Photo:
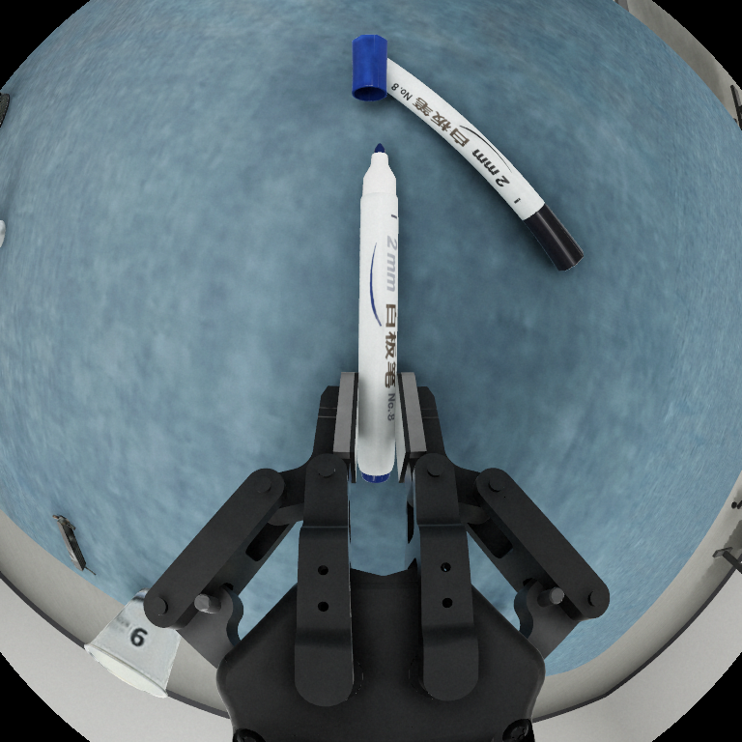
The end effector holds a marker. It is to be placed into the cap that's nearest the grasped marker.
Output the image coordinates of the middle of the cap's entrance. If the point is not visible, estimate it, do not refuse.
(369, 94)
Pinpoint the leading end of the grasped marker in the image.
(379, 144)
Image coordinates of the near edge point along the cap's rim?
(369, 86)
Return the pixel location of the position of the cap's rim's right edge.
(385, 94)
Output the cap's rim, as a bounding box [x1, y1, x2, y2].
[353, 87, 385, 100]
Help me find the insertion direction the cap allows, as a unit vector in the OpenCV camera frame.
[0.01, -0.94, -0.33]
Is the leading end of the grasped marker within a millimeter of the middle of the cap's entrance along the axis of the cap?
No
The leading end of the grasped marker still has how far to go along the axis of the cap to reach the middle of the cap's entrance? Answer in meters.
0.0244 m
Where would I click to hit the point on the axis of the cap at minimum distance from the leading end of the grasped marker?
(369, 142)
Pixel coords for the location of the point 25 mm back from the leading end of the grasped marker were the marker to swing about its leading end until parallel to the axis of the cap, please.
(379, 199)
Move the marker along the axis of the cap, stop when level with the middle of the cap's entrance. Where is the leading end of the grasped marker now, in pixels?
(379, 96)
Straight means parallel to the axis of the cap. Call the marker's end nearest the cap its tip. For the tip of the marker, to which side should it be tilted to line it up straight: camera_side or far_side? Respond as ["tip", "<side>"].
["tip", "camera_side"]
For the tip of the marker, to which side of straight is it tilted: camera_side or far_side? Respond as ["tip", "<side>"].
["tip", "far_side"]
